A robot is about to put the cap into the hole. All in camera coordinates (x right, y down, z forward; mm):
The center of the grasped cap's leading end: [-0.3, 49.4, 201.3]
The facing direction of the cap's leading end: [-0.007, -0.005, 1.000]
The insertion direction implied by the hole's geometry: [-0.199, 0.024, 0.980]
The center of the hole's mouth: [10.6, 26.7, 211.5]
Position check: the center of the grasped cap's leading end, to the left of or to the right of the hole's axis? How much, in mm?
Left, 12.6 mm

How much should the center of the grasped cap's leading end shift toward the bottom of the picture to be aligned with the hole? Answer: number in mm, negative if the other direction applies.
-22.9

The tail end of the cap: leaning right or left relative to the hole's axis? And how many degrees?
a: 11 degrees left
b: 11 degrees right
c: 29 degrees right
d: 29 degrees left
a

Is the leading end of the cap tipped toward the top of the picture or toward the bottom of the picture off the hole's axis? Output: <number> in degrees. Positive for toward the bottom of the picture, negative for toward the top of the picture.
-2
